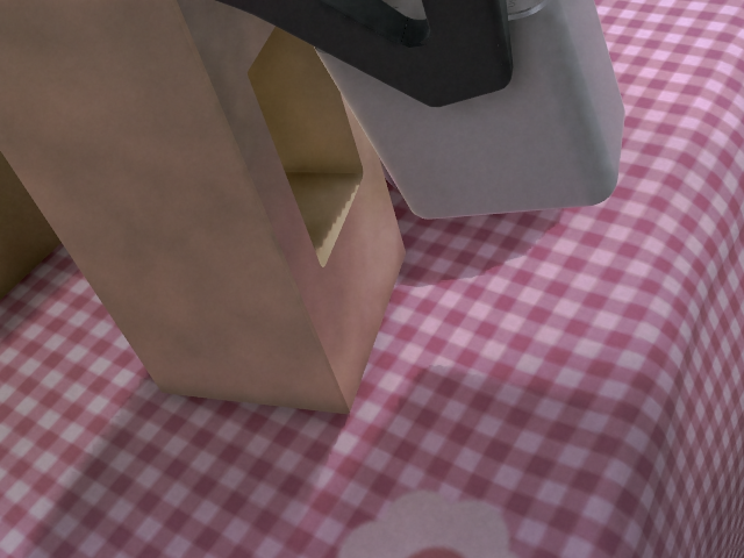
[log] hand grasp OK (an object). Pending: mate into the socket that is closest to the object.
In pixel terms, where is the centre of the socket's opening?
(314, 130)

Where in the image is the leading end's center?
(378, 96)

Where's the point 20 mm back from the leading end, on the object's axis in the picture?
(479, 81)

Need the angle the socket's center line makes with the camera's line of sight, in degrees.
66°

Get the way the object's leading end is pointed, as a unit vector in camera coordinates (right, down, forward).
[-0.89, 0.04, 0.46]

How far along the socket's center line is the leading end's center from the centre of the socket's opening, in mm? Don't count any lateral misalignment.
12.1 mm

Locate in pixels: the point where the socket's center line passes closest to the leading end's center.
(374, 130)

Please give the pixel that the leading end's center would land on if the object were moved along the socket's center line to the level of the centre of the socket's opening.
(318, 97)

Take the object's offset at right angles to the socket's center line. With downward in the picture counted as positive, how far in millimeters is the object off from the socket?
-6.2 mm

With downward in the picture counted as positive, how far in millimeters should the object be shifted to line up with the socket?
+6.2 mm

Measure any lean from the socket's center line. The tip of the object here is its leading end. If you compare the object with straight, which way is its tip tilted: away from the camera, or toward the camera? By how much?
Away from the camera, 6 degrees

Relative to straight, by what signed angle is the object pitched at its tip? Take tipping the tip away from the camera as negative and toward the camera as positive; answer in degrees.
-6°

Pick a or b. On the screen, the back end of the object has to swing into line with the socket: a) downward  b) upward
a

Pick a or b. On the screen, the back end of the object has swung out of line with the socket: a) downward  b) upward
b

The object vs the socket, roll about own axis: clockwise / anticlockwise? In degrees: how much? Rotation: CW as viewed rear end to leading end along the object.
anticlockwise, 8°

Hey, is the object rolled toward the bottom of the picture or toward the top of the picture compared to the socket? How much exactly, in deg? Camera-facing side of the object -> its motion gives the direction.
down, 8°

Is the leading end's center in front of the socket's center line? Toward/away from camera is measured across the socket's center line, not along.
no

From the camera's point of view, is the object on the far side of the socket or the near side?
The far side
